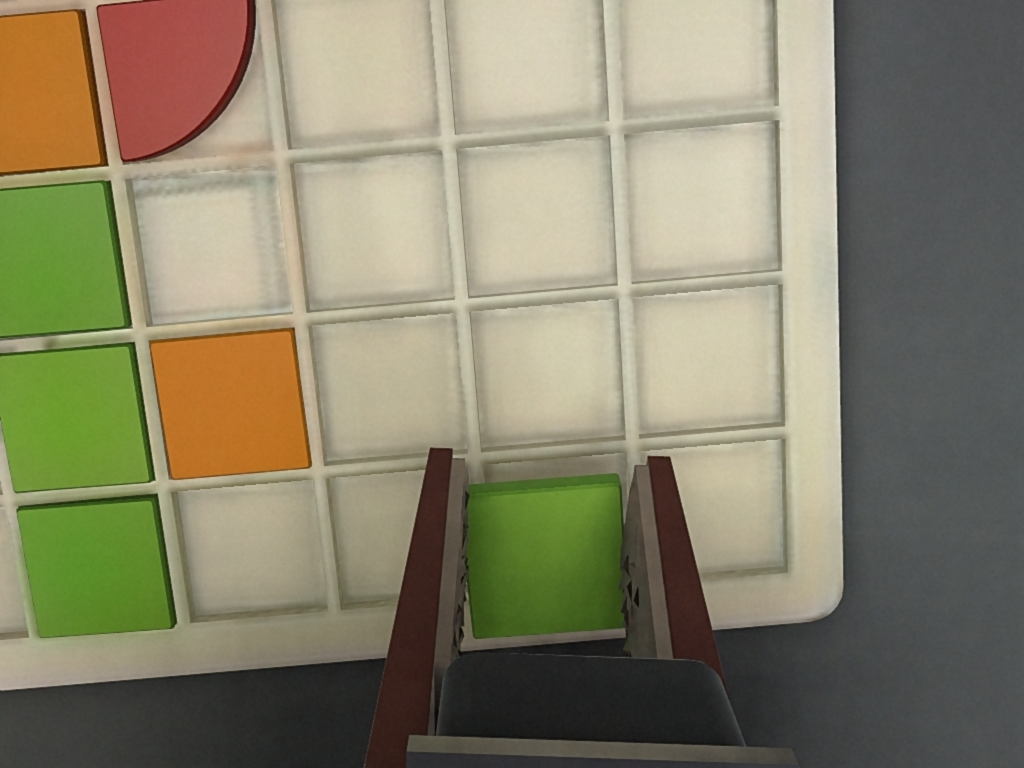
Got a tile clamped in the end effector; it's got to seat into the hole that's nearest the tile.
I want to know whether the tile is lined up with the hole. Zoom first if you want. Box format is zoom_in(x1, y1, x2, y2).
zoom_in(370, 350, 720, 700)
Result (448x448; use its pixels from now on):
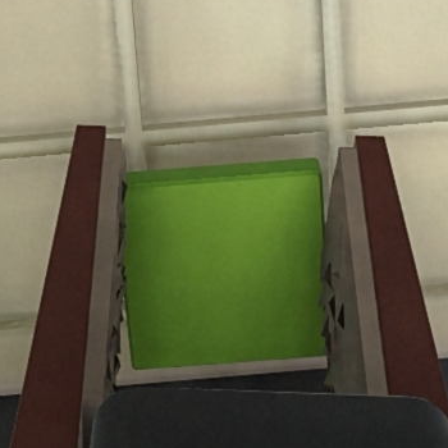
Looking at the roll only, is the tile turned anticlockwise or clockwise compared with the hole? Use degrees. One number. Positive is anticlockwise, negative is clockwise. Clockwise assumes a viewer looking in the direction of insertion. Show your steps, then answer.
Across its leading end, its midline runs from (123, 265) to (324, 250)
Matched to the hole, that would run from (123, 264) to (324, 251)
So it's rolled about 1° anticlockwise
=> +1
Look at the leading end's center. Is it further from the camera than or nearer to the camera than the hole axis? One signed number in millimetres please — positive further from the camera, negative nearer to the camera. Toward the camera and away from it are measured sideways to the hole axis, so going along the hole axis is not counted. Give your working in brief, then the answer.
Leading end at (223, 258), hole at (241, 225)
Gap along the axis ≈ 20.9 mm
Pushed straight in, it lands at (220, 206)
Its miss has a component of 20.5 px nearer to the camera
Scale that way ≈ 6.58 px/mm
Offset = 20.5 / 6.58 = 3.1 mm
=> -3.1
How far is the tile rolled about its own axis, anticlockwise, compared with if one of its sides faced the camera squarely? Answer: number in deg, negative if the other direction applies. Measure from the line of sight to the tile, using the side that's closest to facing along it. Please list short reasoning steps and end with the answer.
Across its leading end, its midline runs from (123, 265) to (324, 250)
Square to the camera, that would run from (123, 263) to (324, 252)
So it's rolled about 1° anticlockwise
=> +1
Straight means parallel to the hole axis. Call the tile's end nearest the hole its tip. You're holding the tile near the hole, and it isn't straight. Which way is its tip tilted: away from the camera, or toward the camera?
toward
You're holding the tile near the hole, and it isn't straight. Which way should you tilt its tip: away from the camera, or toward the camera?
away
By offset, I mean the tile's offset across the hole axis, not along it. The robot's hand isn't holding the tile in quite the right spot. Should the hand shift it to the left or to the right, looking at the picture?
It should shift it to the right.
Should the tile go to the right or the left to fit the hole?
It should go to the right.
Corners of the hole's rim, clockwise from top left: (142, 143), (329, 130), (338, 305), (156, 317)
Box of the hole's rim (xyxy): [142, 130, 338, 317]
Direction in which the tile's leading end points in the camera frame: [0.00, -0.30, 0.95]
